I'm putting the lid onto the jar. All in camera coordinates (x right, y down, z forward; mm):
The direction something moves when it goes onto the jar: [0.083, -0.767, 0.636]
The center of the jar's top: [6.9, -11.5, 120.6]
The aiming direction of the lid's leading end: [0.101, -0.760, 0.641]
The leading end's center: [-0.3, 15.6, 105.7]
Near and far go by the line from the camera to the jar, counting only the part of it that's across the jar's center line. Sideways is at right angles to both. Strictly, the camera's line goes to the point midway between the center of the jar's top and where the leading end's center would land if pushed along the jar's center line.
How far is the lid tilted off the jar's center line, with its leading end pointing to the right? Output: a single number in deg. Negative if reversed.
1.0
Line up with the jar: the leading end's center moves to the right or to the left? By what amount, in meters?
0.005 m right
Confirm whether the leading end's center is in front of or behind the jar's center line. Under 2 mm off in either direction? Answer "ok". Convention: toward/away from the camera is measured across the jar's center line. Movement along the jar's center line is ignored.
behind
